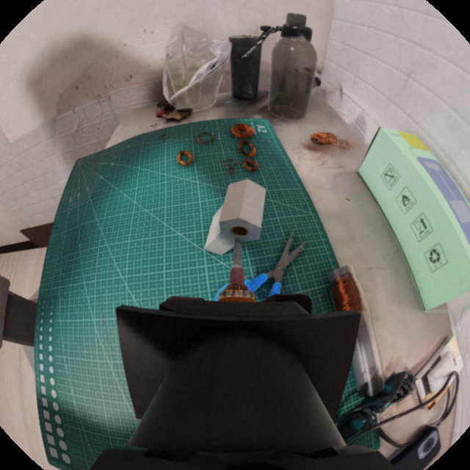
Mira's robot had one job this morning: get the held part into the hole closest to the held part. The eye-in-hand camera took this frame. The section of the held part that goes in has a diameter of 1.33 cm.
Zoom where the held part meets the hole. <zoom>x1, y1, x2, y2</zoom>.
<zoom>190, 200, 290, 300</zoom>
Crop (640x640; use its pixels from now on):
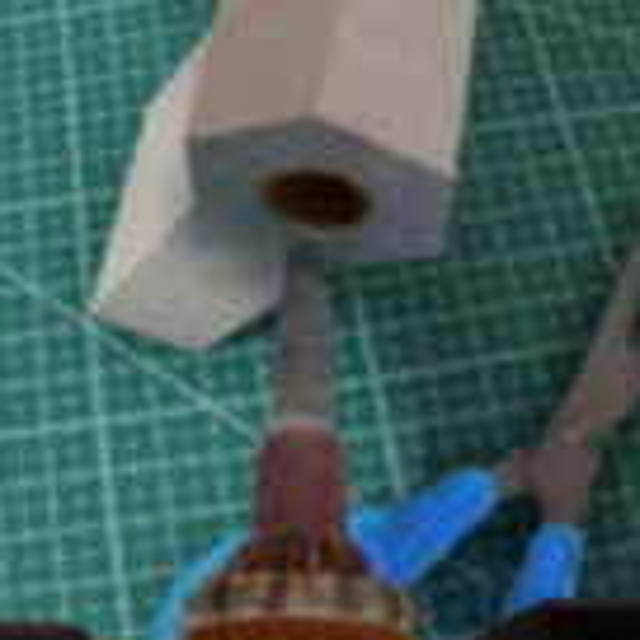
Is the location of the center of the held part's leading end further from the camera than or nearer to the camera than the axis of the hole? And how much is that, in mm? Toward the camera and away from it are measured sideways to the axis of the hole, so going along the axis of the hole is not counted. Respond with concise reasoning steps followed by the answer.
Leading end at (305, 247), hole at (316, 200)
Gap along the axis ≈ 5.1 mm
Pushed straight in, it lands at (311, 218)
Its miss has a component of 19.6 px further from the camera
Scale that way ≈ 3.38 px/mm
Offset = 19.6 / 3.38 = 5.8 mm
So: Further, 5.8 mm
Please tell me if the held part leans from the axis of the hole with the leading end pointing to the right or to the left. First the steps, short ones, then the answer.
Leading end at (305, 247)
50 mm back along its center line: (299, 571)
If it were straight, that would be at (239, 565)
The difference has a component of 59.8 px to the right
At about 7.47 px/mm, that's 59.8 / 7.47 = 8.0 mm
Its tail end leans asin(8.0 / 50) = 9° that way, so its leading end points to the left
So: Left
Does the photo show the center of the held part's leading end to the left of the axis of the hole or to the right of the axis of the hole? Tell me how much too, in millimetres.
Left, 0.3 mm
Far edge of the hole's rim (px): (312, 223)
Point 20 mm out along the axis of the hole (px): (292, 319)
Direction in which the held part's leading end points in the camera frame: [0.02, -0.87, 0.50]
